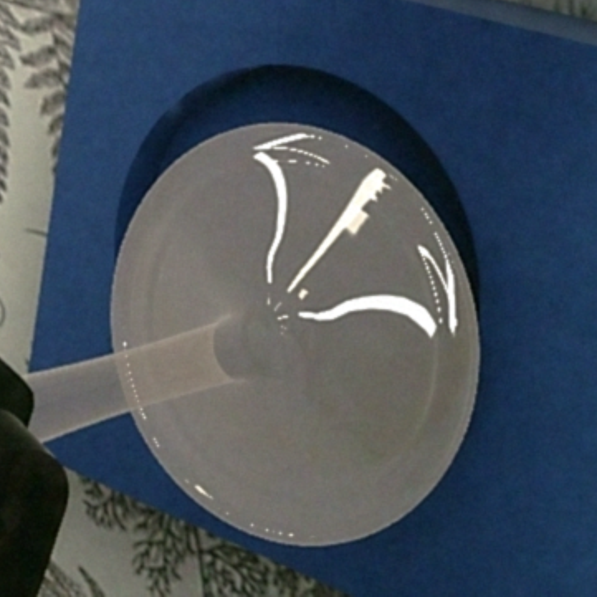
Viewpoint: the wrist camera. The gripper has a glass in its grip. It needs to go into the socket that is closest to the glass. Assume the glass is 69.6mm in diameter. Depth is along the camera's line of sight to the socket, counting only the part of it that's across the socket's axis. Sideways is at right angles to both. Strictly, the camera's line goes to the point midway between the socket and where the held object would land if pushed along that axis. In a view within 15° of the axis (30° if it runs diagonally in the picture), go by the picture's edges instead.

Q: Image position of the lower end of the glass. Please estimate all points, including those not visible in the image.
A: (288, 333)
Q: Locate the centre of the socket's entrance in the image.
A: (285, 274)
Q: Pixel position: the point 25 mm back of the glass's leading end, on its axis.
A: (205, 357)
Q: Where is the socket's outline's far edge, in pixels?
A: (130, 336)
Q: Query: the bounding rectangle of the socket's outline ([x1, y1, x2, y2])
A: [115, 64, 479, 480]
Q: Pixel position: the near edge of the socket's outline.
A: (461, 203)
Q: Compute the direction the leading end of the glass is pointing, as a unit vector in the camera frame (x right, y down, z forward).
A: [0.55, -0.05, 0.83]
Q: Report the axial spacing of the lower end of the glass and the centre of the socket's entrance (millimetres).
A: 3.5
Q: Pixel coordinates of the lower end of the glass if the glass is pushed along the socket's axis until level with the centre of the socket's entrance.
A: (298, 328)
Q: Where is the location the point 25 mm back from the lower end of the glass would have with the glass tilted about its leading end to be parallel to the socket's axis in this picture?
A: (206, 367)
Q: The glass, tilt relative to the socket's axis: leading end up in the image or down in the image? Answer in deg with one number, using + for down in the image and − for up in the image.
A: 3.3
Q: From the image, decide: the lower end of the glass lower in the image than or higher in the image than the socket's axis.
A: Lower
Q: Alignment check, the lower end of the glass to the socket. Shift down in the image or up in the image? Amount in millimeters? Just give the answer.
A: 9.2 mm up
